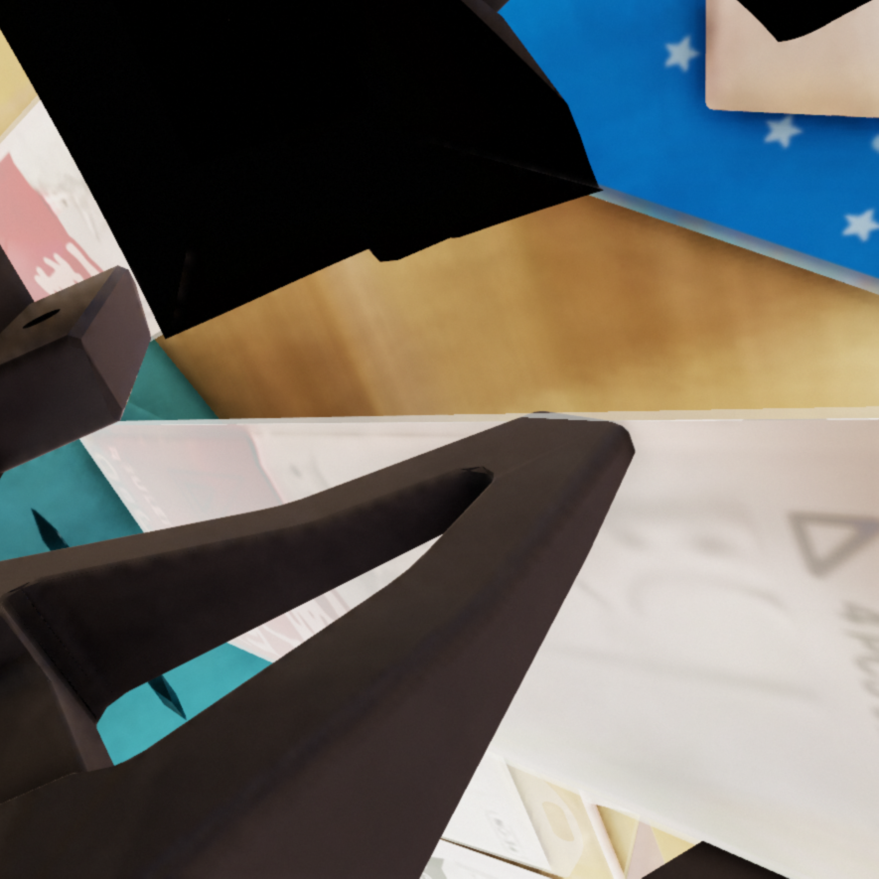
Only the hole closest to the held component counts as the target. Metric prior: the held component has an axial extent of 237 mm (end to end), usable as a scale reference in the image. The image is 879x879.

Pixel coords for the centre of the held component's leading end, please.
(145, 535)
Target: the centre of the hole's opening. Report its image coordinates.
(112, 620)
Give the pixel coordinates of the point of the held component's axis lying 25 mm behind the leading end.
(180, 544)
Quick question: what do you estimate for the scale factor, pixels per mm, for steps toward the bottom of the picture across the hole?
3.3
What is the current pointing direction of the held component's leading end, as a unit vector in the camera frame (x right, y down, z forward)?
[-0.62, 0.06, 0.78]
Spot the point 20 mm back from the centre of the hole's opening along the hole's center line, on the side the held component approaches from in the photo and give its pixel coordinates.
(129, 641)
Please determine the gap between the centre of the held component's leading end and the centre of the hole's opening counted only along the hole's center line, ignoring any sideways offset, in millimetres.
1.4
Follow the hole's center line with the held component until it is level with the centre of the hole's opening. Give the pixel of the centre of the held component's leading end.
(144, 534)
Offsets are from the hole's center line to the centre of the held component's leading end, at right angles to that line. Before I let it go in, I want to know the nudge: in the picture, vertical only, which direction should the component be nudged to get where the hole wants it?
Down
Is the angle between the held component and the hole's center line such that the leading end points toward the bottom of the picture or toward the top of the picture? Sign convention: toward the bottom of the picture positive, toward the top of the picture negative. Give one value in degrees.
5
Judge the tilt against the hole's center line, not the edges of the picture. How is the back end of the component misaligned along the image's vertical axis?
Tilted up
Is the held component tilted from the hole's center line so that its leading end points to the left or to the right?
Left
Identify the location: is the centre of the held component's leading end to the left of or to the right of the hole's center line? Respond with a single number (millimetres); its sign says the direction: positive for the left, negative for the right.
-9.7
